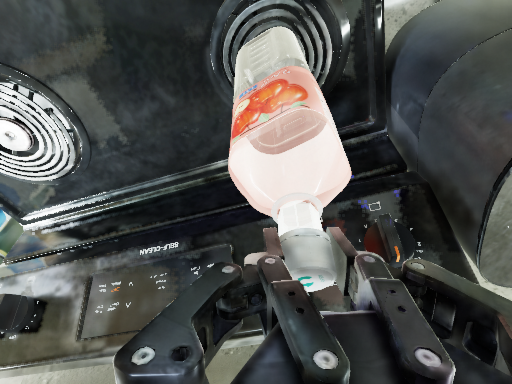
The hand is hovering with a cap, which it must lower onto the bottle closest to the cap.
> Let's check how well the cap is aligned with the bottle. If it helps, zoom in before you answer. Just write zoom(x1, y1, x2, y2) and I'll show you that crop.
zoom(250, 200, 350, 300)
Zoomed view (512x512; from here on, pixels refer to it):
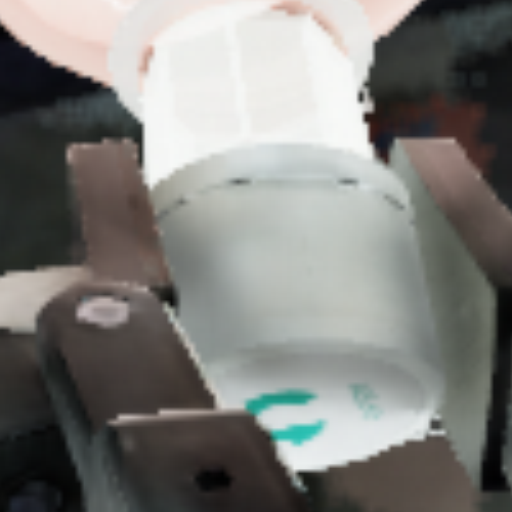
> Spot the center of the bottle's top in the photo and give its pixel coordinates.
(262, 204)
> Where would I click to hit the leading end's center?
(268, 219)
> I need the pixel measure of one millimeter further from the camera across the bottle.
5.2
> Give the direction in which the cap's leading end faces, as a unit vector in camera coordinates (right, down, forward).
[-0.03, -0.74, 0.67]
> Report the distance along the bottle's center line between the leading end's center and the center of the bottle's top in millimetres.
4 mm
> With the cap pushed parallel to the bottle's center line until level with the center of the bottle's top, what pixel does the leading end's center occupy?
(263, 193)
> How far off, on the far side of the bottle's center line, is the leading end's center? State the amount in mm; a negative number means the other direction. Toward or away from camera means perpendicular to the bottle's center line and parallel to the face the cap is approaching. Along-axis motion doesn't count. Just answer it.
-2
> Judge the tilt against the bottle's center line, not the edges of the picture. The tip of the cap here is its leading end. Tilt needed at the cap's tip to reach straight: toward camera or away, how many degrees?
Away, 4.4°
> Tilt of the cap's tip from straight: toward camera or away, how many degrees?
Toward, 4.4°
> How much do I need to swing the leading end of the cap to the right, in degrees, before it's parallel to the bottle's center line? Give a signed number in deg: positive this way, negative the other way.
0.0
